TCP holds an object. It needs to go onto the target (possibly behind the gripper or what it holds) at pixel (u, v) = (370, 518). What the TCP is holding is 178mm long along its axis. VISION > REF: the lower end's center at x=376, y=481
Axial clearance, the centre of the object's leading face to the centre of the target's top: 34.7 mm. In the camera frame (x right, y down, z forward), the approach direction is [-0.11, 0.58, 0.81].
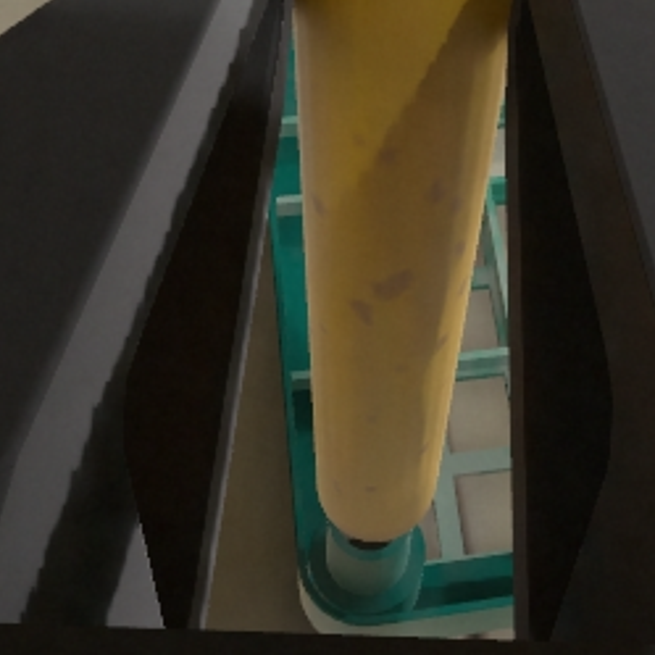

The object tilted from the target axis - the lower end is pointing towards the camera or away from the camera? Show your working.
If it were straight, the object would be seen about 19° from end-on
It's seen about 17° from end-on
Its top leans 19 - 17 = 2° towards the camera, so its lower end points away from the camera
Answer: Away
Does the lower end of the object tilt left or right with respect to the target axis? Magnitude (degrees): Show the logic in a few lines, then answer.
Lower end at x=376, y=481
50 mm back along its center line: x=383, y=371
If it were straight, that would be at x=389, y=360
The difference has a component of 4.7 px left
At about 7.28 px/mm, that's 4.7 / 7.28 = 0.6 mm
Its top leans asin(0.6 / 50) = 1° that way, so its lower end points right
Answer: Right, 1°
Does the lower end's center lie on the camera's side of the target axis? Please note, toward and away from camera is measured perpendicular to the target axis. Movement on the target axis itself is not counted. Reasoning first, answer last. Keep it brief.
Lower end at x=376, y=481, target at x=370, y=518
Gap along the axis ≈ 34.7 mm
Pushed straight on, it lands at x=370, y=543
Its miss has a component of 25.3 px towards the camera
Scale that way ≈ 5.47 px/mm
Offset = 25.3 / 5.47 = 4.6 mm
Answer: Yes
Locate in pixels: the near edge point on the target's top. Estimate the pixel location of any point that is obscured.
x=366, y=561
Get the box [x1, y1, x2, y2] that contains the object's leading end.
[317, 423, 436, 541]
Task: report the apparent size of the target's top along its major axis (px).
85 px
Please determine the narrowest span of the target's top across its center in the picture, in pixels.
82 px
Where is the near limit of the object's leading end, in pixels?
x=370, y=541
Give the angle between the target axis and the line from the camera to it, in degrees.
17°
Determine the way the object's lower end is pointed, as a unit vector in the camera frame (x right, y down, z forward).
[-0.10, 0.55, 0.83]
